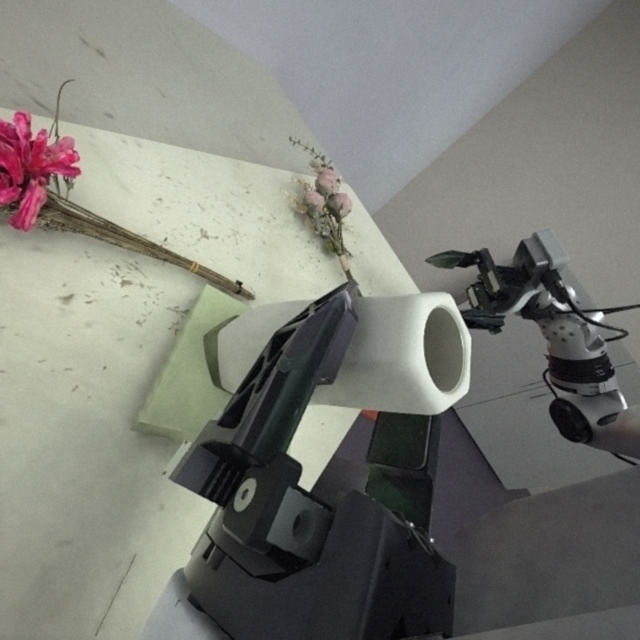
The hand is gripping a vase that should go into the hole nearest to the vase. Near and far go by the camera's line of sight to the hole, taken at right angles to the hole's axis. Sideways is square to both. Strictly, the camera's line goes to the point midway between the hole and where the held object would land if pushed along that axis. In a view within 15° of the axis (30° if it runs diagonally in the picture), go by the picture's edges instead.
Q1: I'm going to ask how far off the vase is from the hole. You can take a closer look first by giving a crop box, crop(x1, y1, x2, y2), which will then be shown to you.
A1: crop(230, 100, 570, 440)
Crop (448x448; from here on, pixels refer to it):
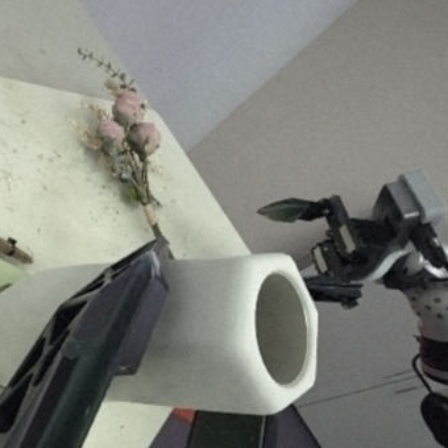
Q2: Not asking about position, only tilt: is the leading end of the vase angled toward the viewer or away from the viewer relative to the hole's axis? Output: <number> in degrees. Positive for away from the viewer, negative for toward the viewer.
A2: 17.4
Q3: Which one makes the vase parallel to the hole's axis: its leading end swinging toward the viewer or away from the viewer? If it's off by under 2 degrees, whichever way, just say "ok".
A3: Toward
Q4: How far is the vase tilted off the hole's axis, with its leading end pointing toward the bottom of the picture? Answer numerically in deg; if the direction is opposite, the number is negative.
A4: -14.3
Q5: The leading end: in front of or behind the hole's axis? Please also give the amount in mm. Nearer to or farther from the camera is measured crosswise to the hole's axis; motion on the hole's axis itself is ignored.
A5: 3 mm in front
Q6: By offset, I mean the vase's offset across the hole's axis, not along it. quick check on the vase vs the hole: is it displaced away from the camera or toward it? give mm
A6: toward the camera, 3 mm
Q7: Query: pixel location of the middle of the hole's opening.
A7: (23, 337)
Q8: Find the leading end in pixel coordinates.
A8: (43, 335)
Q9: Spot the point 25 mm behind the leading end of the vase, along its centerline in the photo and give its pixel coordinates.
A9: (64, 334)
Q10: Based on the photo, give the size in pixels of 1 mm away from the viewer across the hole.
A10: 1.3
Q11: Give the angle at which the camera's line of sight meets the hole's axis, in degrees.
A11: 36.8
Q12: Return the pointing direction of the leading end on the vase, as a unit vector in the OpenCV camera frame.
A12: [-0.62, 0.11, 0.77]
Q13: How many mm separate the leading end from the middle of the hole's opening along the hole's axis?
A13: 20 mm
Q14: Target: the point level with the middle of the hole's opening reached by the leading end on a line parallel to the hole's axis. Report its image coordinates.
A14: (26, 347)
